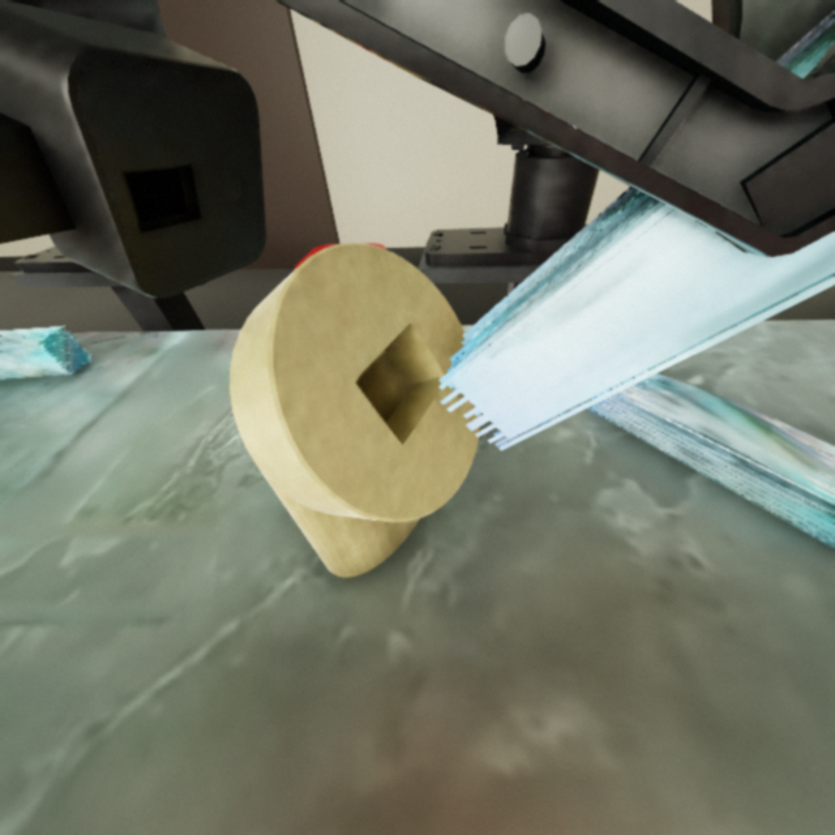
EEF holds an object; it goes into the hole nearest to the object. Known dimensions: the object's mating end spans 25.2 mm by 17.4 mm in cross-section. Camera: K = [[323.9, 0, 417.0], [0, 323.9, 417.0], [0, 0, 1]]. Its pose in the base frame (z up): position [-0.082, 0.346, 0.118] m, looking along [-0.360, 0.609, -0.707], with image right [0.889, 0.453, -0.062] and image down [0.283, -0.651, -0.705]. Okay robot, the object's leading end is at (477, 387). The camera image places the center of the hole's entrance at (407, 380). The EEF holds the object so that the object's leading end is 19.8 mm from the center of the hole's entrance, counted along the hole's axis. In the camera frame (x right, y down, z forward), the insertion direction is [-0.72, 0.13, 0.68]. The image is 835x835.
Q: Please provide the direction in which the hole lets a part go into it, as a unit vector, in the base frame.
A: [-0.85, 0.00, -0.53]

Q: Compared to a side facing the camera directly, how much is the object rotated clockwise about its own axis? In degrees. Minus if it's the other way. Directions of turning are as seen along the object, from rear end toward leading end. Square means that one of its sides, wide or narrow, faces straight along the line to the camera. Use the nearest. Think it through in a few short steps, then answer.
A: Across its leading end, its midline runs from (448, 358) to (505, 414)
Square to the camera, that would run from (453, 353) to (501, 421)
So it's rolled about 19° anticlockwise
Answer: -19

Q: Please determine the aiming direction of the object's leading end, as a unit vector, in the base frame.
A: [-0.64, -0.15, -0.75]

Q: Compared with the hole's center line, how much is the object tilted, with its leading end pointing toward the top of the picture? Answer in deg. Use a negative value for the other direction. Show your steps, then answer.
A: Leading end at (477, 387)
30 mm back along its center line: (623, 283)
If it were straight, that would be at (651, 346)
The difference has a component of 68.9 px toward the top of the picture
At about 6.88 px/mm, that's 68.9 / 6.88 = 10.0 mm
Its rear end leans asin(10.0 / 30) = 19° that way, so its leading end points toward the bottom of the picture
Answer: -19

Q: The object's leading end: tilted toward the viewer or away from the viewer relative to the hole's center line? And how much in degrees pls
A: 0°

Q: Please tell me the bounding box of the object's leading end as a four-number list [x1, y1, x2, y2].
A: [441, 334, 510, 447]

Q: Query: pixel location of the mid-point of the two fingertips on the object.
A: (776, 172)

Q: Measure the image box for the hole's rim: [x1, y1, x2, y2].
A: [353, 320, 447, 446]

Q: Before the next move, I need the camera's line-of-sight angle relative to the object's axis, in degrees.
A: 60

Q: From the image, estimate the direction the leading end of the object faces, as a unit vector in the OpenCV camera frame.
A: [-0.59, 0.45, 0.67]

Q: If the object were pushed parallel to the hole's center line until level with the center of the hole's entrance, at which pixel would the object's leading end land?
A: (410, 402)

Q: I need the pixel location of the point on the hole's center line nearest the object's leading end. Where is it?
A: (473, 360)

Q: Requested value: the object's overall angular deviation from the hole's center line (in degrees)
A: 19
